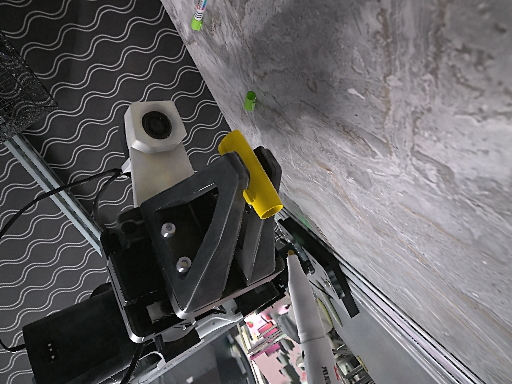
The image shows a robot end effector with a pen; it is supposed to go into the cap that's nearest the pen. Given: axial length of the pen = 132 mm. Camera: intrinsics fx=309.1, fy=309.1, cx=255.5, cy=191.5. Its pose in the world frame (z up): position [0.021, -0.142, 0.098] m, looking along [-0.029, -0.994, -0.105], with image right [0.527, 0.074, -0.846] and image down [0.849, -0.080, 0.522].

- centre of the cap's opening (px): (272, 211)
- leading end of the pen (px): (290, 249)
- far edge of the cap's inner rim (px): (273, 214)
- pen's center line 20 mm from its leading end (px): (303, 302)
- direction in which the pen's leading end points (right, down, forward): [-0.19, -0.84, 0.50]
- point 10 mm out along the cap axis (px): (284, 232)
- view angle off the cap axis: 75 degrees
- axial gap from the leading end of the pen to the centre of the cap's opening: 18 mm
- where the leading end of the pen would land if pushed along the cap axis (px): (268, 211)

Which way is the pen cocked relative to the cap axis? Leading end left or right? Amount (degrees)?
15 degrees right

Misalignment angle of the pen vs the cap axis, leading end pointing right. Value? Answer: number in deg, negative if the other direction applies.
15

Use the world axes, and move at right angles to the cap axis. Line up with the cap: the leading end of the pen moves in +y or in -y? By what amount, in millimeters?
3 mm -y

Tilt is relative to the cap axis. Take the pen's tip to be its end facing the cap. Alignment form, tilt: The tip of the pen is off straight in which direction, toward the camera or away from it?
The tip is off straight by 11° away from the camera.

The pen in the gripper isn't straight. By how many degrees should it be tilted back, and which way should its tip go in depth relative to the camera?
11°, tip toward the camera

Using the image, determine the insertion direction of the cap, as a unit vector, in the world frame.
[-0.95, -0.31, -0.07]

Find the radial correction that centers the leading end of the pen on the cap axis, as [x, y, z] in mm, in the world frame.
[1.1, -3.0, -1.6]

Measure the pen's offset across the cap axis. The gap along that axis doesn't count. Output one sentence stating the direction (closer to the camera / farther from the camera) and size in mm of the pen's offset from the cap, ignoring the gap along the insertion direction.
The pen is 3 mm closer to the camera.

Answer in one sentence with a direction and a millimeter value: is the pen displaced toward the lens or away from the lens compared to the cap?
It is displaced 3 mm toward the lens.
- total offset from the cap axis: 4 mm
